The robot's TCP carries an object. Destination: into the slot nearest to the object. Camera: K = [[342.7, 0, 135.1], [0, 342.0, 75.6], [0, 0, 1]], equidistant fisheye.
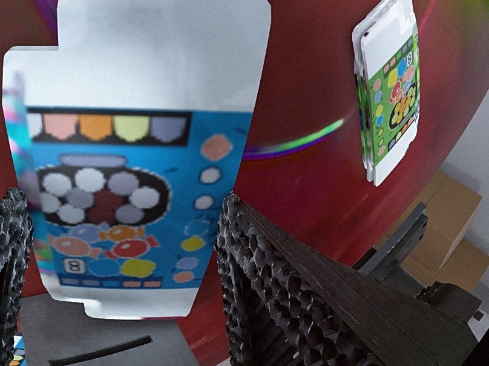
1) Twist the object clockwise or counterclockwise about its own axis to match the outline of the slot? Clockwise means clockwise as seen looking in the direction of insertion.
Counterclockwise

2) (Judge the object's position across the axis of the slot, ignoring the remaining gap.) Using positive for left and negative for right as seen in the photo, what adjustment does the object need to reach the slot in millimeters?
+19.6 mm

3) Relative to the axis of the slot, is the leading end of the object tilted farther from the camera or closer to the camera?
Farther

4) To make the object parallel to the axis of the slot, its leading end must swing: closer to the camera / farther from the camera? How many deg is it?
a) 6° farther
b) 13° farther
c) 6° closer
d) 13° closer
c

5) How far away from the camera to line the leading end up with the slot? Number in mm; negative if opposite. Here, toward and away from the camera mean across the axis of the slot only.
-11.3

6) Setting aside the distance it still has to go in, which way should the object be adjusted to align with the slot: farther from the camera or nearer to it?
Nearer

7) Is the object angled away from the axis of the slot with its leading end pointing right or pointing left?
Left

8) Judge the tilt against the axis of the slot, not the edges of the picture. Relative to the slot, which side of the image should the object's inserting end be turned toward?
Right

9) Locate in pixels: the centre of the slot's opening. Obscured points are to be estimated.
[100, 352]

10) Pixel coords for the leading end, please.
[137, 316]

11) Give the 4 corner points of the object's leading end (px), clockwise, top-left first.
[91, 312], [182, 312], [183, 318], [90, 318]

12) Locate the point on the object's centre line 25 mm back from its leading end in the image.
[140, 290]

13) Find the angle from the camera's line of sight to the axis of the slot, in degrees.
26

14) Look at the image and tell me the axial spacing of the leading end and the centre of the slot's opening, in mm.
5.9

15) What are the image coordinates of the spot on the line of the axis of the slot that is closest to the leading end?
[98, 347]

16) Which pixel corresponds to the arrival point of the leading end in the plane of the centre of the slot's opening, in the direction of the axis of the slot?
[138, 322]

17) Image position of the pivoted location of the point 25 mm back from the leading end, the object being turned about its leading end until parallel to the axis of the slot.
[132, 286]
